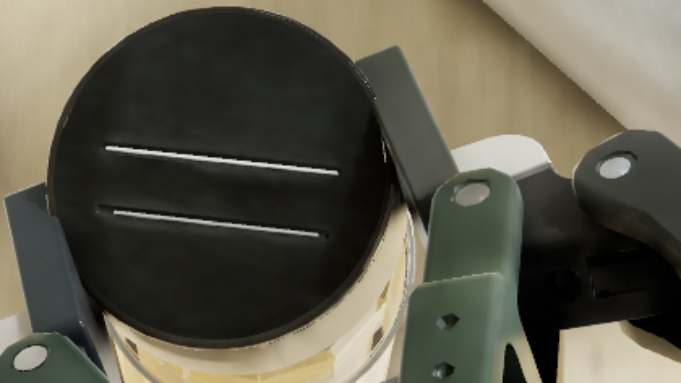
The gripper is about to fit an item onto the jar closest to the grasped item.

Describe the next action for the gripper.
Tilt the item's top 6.8 degrees right, pivoting on its leading end. Shift the item 2.2 mm right and 3.3 mm down in the image. Then slide it straight on.
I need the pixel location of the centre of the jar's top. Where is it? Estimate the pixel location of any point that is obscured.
(252, 233)
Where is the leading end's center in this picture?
(237, 205)
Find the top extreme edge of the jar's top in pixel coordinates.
(251, 89)
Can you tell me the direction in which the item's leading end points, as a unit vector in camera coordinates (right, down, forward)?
[0.14, 0.26, 0.96]
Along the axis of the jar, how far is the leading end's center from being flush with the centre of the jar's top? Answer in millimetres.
Can't tell exactly when looking along the axis: about 0 to 16 mm. A side view would settle it.
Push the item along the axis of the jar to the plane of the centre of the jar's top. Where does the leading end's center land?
(237, 211)
